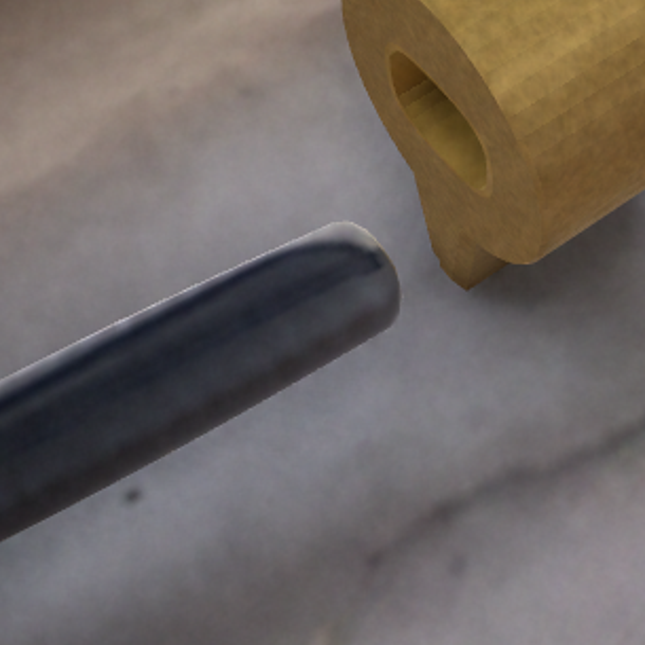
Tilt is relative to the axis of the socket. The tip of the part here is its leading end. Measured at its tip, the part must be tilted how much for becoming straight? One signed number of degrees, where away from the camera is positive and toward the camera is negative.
+7°
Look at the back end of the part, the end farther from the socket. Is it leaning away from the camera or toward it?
Away
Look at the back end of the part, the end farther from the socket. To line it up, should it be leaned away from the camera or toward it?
Toward it
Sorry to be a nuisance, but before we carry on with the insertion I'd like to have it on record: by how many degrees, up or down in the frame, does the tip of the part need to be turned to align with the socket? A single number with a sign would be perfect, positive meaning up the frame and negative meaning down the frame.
+5°
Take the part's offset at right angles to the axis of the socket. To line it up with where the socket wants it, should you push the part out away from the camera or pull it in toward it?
Push out
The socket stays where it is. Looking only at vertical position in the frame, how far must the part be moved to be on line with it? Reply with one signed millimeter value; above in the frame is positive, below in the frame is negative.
+10 mm
